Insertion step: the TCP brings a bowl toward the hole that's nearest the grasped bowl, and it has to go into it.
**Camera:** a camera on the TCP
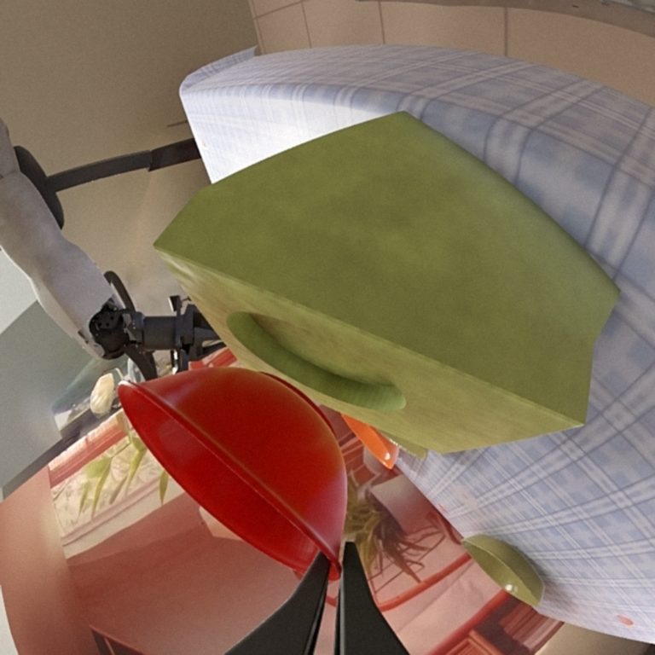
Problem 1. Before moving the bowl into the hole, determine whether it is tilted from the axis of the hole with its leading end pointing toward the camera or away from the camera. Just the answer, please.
away
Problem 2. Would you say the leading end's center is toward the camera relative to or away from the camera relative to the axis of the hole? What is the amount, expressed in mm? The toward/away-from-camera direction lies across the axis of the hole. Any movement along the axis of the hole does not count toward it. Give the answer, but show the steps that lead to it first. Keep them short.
Leading end at [284, 419], hole at [312, 368]
Gap along the axis ≈ 21.8 mm
Pushed straight in, it lands at [305, 377]
Its miss has a component of 10.8 px away from the camera
Scale that way ≈ 0.51 px/mm
Offset = 10.8 / 0.51 = 21.2 mm
=> away, 21.2 mm
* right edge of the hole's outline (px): [398, 410]
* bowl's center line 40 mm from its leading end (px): [226, 484]
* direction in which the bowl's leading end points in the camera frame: [0.51, -0.50, 0.70]
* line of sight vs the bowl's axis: 63°
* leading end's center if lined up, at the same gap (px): [287, 417]
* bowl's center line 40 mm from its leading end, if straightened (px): [245, 497]
